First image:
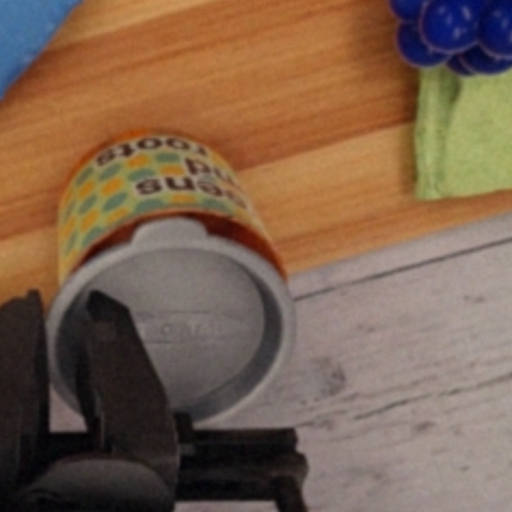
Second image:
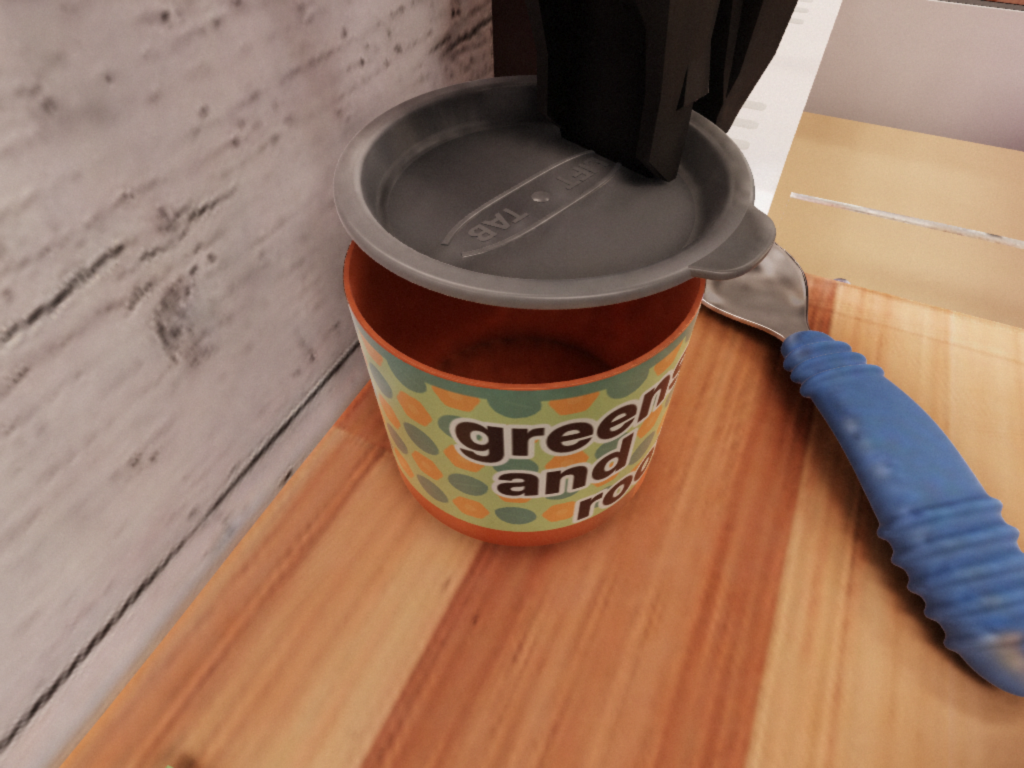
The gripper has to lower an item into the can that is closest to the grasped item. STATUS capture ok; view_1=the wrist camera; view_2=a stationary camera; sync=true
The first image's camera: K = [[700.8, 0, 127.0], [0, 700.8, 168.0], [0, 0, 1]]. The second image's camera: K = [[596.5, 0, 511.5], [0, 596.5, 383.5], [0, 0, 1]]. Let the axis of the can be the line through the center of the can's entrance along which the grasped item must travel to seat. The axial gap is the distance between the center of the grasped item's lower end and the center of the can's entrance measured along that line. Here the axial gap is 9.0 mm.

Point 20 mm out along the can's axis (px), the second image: (524, 143)
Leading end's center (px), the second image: (540, 199)
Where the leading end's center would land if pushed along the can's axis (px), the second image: (539, 243)

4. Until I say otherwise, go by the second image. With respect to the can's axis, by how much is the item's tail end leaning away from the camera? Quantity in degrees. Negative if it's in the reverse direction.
0

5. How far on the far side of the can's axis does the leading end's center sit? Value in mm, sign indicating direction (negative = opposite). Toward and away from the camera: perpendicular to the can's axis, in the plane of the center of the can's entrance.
3

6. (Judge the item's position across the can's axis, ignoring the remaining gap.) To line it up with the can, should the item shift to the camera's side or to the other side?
the camera's side
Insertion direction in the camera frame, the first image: [-0.09, -0.45, 0.89]
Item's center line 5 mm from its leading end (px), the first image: (169, 340)
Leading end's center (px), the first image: (167, 328)
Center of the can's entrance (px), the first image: (175, 307)
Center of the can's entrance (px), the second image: (523, 252)
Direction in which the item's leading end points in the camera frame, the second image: [0.00, 0.65, 0.76]
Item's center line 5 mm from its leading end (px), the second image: (541, 171)
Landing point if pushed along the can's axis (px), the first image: (162, 306)
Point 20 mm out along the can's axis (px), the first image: (188, 358)

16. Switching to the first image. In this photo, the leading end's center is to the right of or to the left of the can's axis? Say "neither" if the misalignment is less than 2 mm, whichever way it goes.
Left

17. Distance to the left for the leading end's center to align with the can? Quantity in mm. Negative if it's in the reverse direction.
-4
